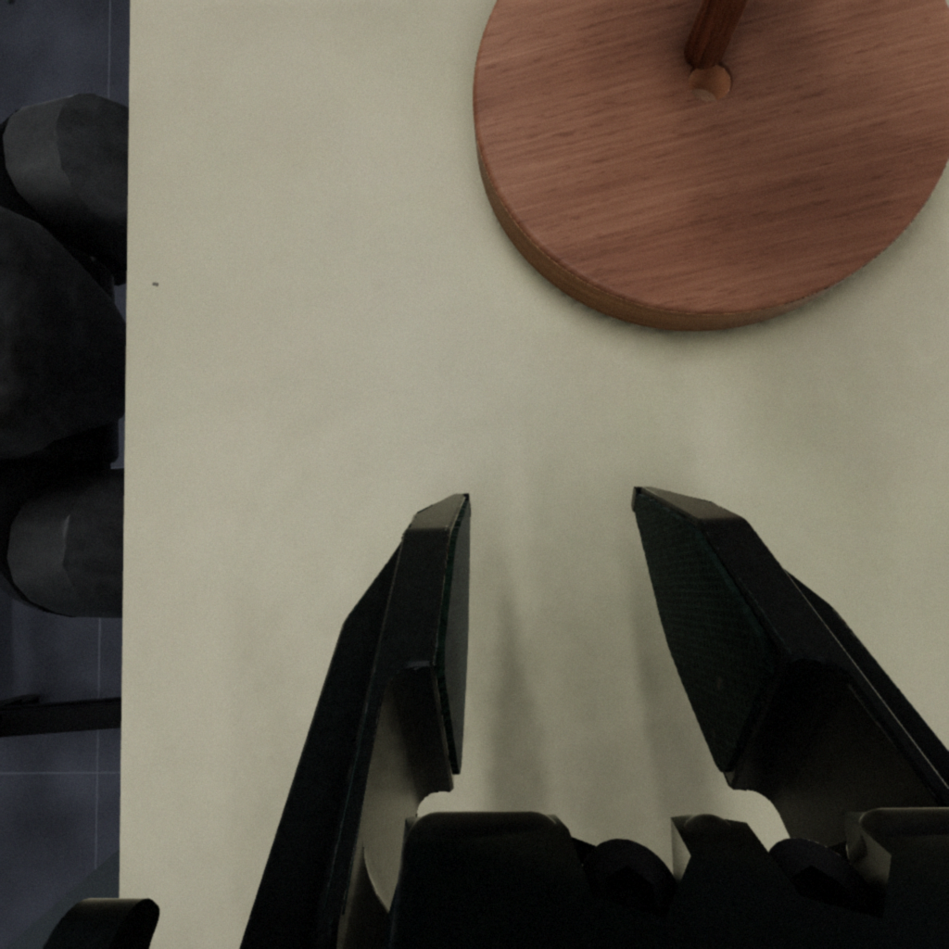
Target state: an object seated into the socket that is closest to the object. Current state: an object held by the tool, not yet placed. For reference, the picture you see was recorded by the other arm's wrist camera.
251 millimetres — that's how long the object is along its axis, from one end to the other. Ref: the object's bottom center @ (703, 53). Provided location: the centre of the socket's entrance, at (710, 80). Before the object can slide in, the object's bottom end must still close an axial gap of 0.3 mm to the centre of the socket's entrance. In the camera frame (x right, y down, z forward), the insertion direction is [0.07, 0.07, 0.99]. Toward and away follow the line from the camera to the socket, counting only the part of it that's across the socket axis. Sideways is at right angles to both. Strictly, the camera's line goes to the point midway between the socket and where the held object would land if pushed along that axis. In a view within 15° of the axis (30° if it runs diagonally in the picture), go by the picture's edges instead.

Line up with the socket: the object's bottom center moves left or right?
right
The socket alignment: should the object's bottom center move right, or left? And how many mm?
right, 5 mm
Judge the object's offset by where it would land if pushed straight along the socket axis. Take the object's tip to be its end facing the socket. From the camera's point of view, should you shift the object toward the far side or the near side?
The near side
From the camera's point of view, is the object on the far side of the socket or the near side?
The far side
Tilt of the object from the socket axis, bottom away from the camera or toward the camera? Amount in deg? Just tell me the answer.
toward, 1 deg
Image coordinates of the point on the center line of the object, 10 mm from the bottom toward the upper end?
(716, 19)
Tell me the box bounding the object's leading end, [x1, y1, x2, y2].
[682, 35, 723, 71]
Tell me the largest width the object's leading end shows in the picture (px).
41 px
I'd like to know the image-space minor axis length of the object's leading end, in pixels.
36 px
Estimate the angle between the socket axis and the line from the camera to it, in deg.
45 deg
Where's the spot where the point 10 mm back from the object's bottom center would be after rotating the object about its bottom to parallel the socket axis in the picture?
(717, 20)
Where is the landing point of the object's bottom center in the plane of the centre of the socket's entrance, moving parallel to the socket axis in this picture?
(702, 54)
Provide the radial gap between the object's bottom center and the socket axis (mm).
9 mm
